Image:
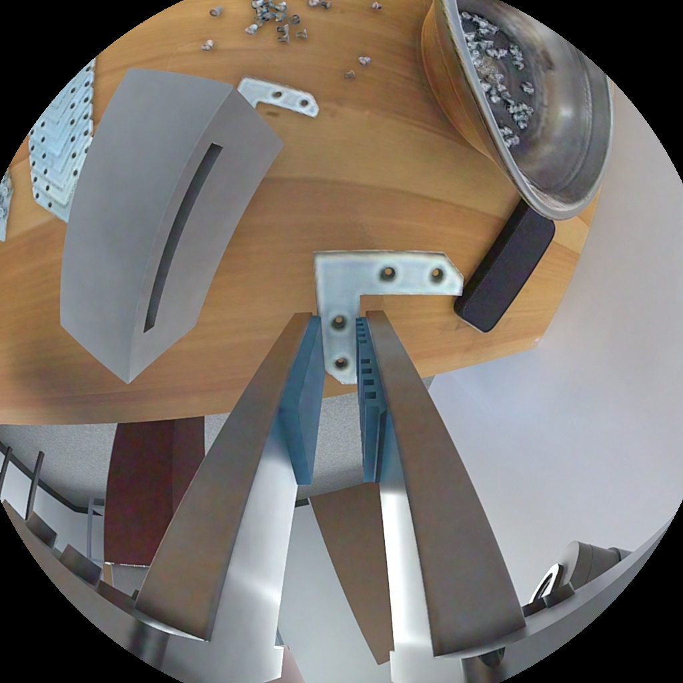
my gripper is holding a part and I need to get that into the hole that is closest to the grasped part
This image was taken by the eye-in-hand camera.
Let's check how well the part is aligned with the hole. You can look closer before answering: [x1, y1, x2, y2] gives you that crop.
[80, 20, 480, 420]
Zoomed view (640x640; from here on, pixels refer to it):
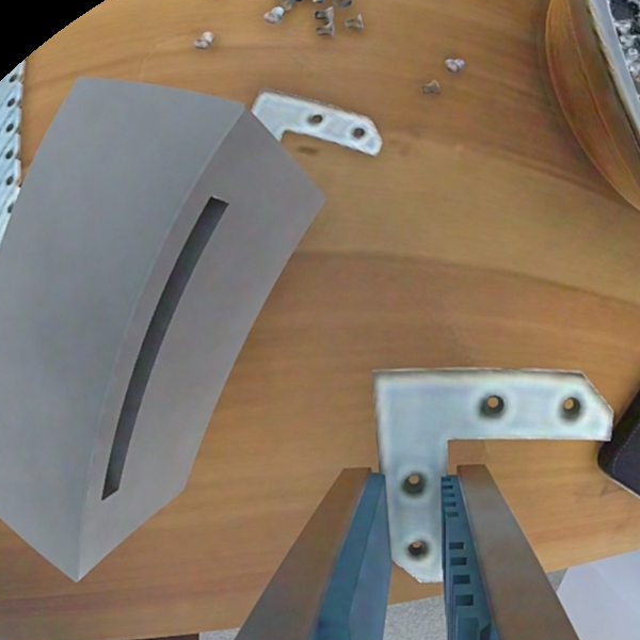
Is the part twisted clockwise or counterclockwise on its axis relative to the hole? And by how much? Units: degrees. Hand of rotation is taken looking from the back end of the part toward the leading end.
1 degree counterclockwise
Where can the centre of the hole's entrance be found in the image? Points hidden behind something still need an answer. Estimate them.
(146, 361)
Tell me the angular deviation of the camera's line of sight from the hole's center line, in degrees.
59
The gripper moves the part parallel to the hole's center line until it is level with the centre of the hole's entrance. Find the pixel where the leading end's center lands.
(232, 292)
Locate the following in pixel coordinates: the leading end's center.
(372, 370)
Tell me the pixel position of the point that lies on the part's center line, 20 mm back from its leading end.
(452, 443)
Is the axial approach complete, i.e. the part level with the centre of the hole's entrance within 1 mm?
no
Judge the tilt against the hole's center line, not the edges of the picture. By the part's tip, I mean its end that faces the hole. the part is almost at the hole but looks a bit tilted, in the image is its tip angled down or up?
its tip is angled up.
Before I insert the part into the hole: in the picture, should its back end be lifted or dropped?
Lifted
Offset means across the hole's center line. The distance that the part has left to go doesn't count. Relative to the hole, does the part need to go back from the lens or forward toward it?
Forward toward the lens, 16 mm.
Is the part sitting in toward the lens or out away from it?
out
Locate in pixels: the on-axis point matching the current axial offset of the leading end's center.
(311, 459)
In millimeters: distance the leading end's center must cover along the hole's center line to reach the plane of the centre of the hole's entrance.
31 mm
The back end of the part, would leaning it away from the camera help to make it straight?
No
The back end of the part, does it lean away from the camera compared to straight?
Yes
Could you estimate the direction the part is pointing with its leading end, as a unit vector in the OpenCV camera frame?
[-0.73, -0.61, -0.30]
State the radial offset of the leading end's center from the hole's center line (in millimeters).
23
